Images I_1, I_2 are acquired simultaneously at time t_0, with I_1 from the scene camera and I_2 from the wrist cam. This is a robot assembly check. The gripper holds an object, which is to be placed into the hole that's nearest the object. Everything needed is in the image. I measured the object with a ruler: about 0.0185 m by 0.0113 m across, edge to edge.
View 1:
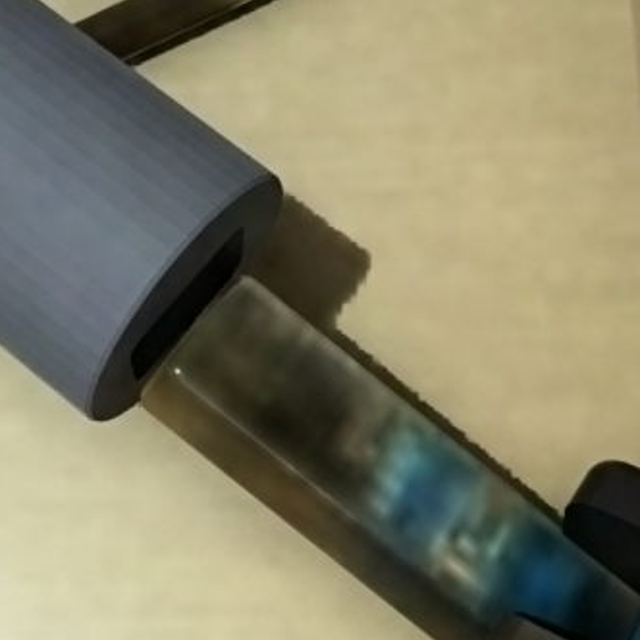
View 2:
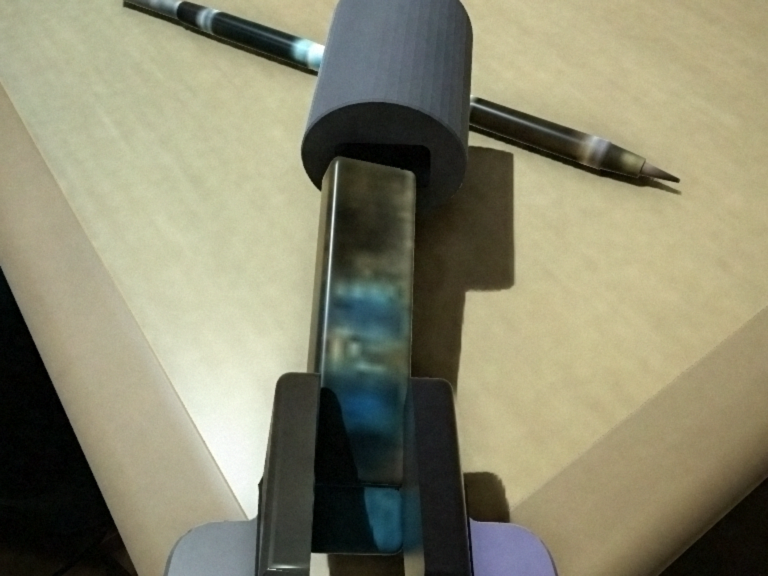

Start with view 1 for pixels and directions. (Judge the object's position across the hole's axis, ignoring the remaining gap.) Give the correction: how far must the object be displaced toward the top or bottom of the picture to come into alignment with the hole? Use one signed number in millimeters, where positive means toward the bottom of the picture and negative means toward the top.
-2.7 mm
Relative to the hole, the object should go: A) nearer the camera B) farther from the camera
B
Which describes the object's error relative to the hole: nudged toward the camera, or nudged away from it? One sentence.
It's nudged toward the camera.
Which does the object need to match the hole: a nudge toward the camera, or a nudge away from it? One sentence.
It needs a nudge away from the camera.
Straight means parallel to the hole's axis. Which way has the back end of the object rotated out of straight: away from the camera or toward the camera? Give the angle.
Away from the camera, 14°
